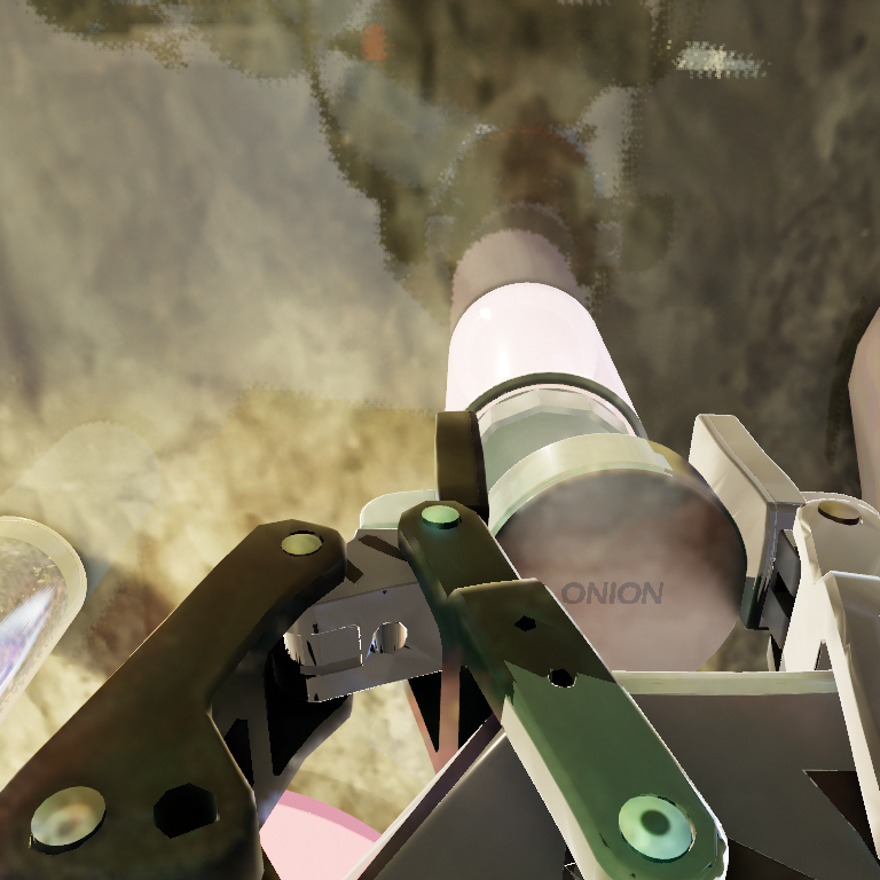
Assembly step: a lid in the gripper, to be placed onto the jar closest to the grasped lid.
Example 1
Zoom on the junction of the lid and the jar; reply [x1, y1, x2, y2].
[390, 310, 790, 710]
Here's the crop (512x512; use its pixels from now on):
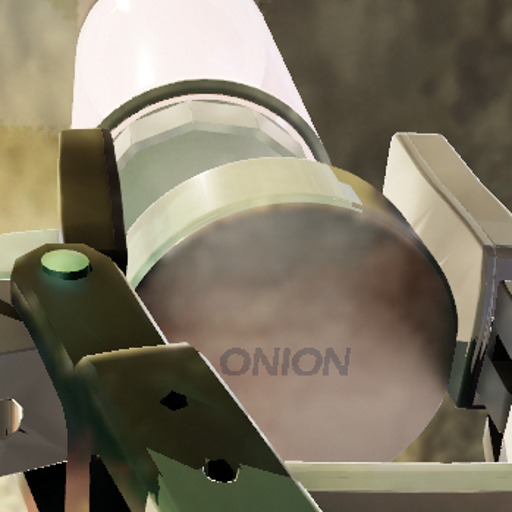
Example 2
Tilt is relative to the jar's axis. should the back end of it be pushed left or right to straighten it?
left
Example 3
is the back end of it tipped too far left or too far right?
right
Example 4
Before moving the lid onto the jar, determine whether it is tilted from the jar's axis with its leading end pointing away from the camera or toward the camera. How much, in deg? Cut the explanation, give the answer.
0.0 degrees
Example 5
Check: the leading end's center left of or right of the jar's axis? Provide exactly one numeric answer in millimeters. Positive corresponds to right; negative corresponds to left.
6
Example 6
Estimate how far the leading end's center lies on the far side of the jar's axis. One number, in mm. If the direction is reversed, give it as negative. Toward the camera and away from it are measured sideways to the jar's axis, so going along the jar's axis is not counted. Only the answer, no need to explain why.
-1
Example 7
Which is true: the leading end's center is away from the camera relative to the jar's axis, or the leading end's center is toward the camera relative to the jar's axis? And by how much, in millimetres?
toward, 1 mm
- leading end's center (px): [263, 309]
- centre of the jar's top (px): [206, 235]
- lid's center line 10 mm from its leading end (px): [279, 349]
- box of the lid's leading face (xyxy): [99, 156, 427, 447]
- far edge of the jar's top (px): [229, 338]
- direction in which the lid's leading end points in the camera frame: [-0.04, -0.38, 0.93]
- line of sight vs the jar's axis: 26.8 degrees
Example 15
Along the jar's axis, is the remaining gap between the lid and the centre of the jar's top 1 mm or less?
no
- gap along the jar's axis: 26 mm
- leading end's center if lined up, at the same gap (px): [222, 321]
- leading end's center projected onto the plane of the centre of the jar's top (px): [241, 224]
